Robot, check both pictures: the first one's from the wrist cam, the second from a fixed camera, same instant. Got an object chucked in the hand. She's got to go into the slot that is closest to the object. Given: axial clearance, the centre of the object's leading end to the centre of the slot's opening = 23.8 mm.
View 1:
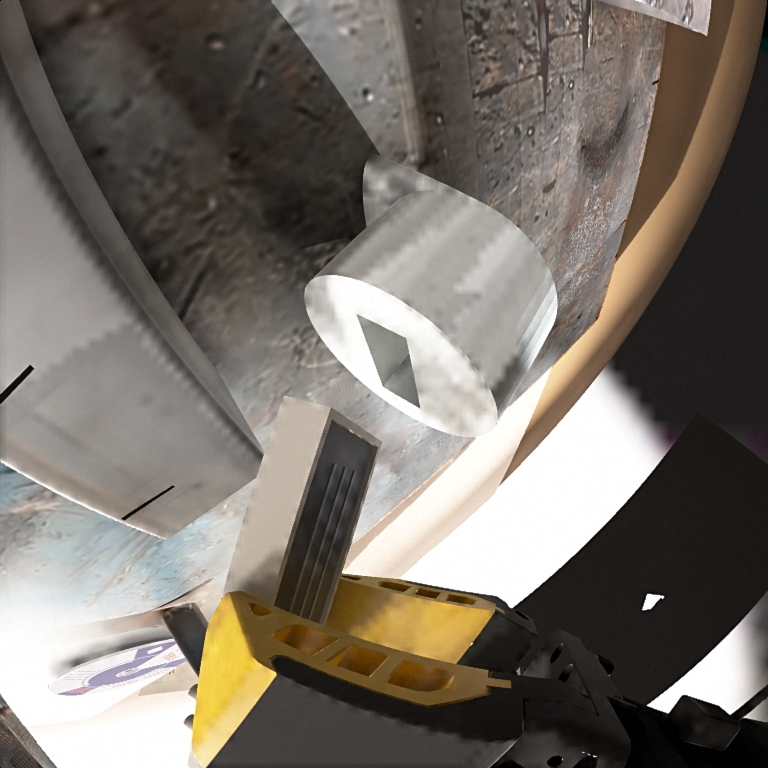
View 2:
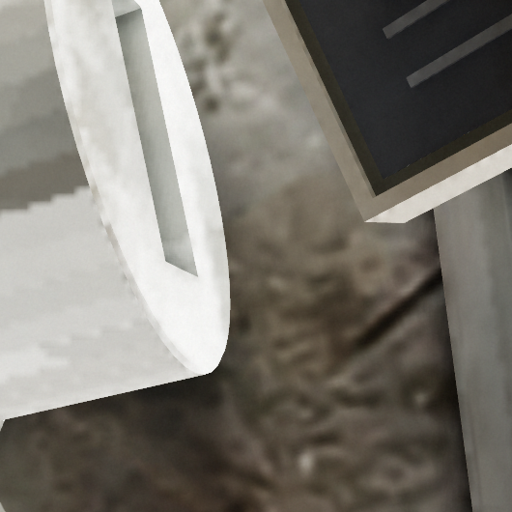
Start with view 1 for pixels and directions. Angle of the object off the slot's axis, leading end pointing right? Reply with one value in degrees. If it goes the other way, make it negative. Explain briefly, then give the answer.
Leading end at (339, 422)
50 mm back along its center line: (289, 583)
If it were straight, that would be at (234, 556)
The difference has a component of 60.3 px right
At about 3.52 px/mm, that's 60.3 / 3.52 = 17.1 mm
Its back end leans asin(17.1 / 50) = 20° that way, so its leading end points left
=> -20

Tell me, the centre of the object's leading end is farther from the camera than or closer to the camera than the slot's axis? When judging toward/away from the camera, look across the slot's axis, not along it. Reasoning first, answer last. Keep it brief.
View 1: leading end at (339, 422), slot at (392, 367)
View 2: leading end at (323, 90), slot at (152, 125)
Let g be the gap along the axis, d the offset away from view 1's camera, and s the offset to the right in view 1
s ≈ -2.1 mm
In view 1 it looks 21.8 mm out along the axis: 0.94 g + 0.35 d = 21.8
In view 2 it looks 2.5 mm across the axis (down is positive): -0.7 d - 0.71 s = 2.5
Solving: g = 23.7 mm, d = -1.4 mm
=> closer

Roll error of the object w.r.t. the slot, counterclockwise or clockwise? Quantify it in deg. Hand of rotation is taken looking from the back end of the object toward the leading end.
3° counterclockwise

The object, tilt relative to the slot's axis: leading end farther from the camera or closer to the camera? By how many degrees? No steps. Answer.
1° closer

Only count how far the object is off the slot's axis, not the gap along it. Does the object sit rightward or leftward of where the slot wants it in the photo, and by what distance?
Leftward, 2.1 mm

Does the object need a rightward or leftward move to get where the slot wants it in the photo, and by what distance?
Rightward, 2.1 mm
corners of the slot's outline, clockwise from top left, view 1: (355, 313), (406, 337), (420, 409), (382, 387)
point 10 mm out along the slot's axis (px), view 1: (373, 391)
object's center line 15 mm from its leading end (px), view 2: (424, 27)
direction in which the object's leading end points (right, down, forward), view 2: [-0.70, 0.39, 0.60]
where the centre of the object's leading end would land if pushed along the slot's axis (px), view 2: (158, 142)
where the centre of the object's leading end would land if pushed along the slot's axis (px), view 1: (387, 361)

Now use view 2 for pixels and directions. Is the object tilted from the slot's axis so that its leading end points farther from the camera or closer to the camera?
farther

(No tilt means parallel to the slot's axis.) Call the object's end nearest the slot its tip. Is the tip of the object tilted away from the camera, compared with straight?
Yes

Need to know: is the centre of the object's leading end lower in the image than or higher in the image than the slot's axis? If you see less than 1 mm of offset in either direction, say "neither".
lower

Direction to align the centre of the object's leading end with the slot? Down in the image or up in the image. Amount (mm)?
2.5 mm up
